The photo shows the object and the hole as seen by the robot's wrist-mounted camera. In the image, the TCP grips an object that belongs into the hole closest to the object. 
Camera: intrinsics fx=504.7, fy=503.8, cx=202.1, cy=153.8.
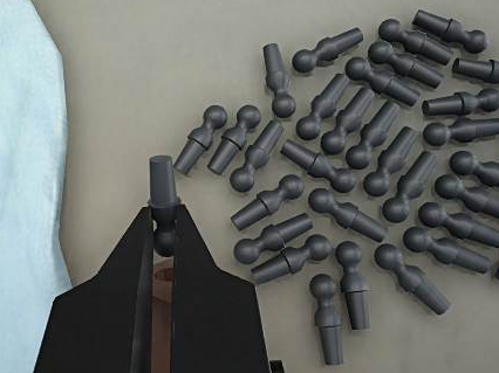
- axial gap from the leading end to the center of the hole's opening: 5 mm
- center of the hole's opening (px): (172, 274)
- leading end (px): (168, 255)
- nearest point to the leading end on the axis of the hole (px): (171, 254)

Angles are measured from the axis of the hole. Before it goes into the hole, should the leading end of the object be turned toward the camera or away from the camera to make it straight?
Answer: toward

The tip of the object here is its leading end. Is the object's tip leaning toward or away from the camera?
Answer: It's leaning away from the camera.
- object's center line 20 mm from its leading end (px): (161, 172)

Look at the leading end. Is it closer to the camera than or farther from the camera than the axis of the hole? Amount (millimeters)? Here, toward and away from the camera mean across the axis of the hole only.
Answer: 0 mm
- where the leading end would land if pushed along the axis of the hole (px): (169, 275)
